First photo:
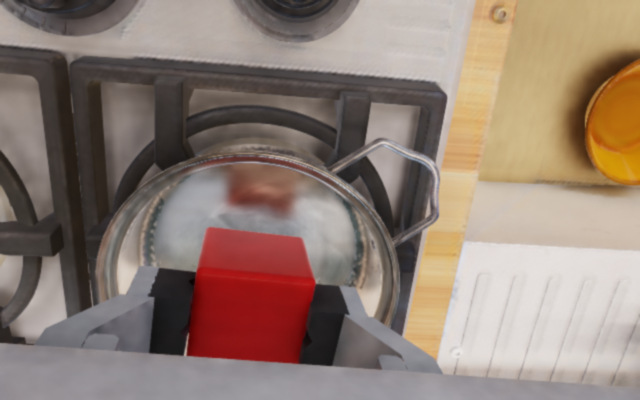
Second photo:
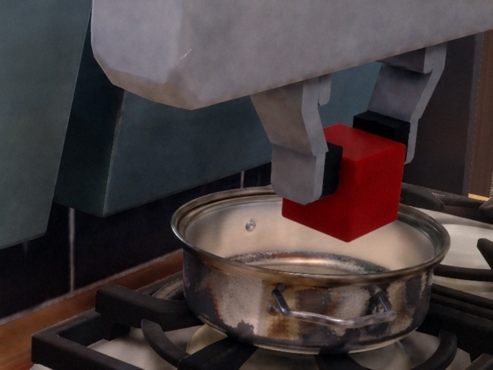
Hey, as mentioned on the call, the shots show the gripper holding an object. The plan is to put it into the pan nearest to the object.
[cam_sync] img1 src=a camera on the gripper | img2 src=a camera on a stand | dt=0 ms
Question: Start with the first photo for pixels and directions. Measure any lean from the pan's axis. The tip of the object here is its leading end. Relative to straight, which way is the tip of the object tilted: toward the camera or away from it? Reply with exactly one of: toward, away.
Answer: away
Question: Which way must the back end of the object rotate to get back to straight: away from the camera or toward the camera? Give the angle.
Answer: Away from the camera, 4°
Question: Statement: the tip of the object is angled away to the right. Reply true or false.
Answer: false
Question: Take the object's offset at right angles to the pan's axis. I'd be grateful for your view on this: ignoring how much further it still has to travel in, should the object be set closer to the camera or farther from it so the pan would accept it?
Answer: farther
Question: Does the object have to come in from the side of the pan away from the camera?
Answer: No
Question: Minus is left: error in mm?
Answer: -2 mm
